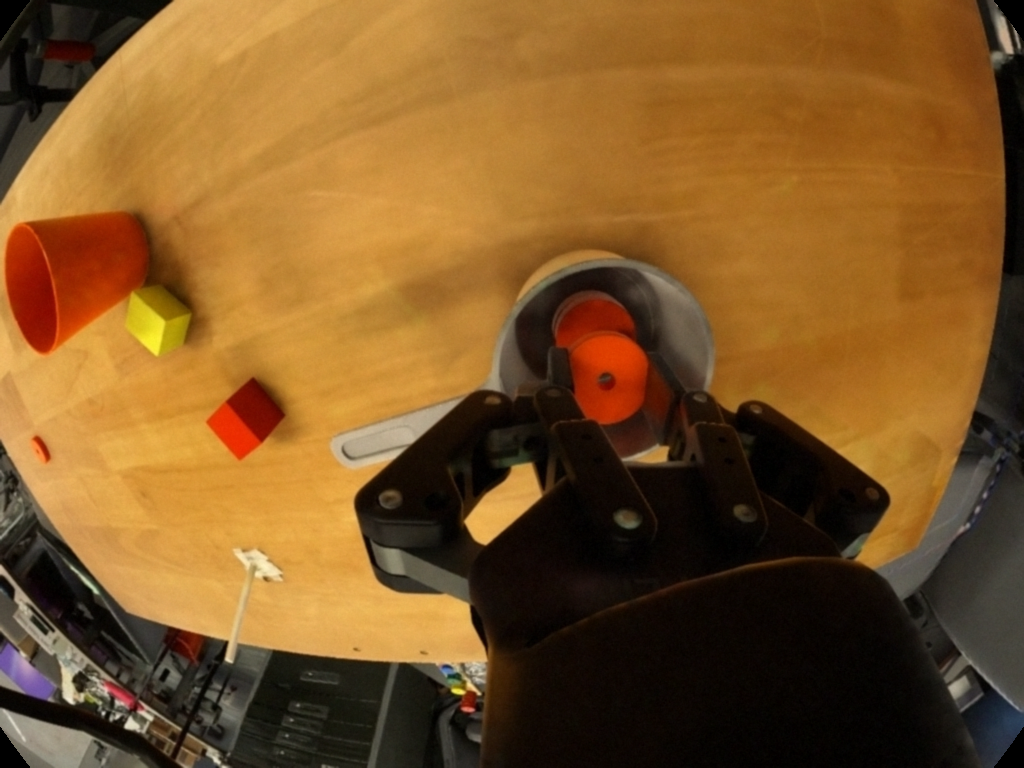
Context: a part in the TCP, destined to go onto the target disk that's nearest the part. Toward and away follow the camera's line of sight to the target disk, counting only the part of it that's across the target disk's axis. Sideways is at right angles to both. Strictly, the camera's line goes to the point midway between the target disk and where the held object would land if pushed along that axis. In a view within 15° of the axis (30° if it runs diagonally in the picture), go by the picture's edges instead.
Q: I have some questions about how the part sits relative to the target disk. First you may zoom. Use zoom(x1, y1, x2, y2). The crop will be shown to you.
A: zoom(540, 270, 710, 440)
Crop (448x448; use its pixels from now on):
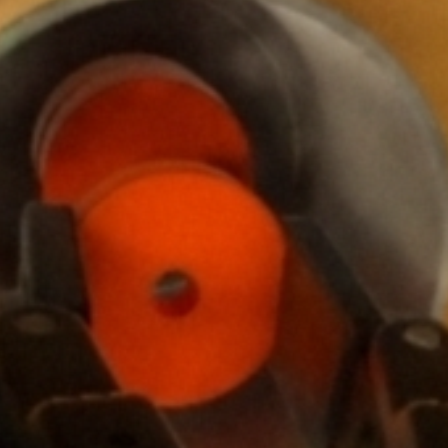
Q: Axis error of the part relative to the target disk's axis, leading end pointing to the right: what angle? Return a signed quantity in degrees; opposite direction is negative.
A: -5
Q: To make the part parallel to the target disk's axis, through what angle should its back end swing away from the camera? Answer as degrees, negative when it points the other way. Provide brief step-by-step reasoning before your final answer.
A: If it were straight, the part would be seen about 27° from end-on
It's seen about 18° from end-on
Its back end leans 27 - 18 = 9° nearer to the camera, so its leading end points further from the camera
=> 9
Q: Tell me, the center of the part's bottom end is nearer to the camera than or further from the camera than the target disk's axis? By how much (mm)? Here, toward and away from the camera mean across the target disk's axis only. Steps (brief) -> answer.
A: Leading end at (165, 274), target disk at (150, 182)
Gap along the axis ≈ 20.6 mm
Pushed straight on, it lands at (147, 223)
Its miss has a component of 36.5 px further from the camera
Scale that way ≈ 5.32 px/mm
Offset = 36.5 / 5.32 = 6.9 mm
=> Further, 6.9 mm
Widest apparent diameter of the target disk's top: 214 px
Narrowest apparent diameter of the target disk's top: 198 px
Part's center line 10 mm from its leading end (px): (177, 291)
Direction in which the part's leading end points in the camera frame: [0.02, -0.28, 0.96]
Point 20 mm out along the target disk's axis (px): (169, 229)
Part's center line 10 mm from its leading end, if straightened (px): (176, 303)
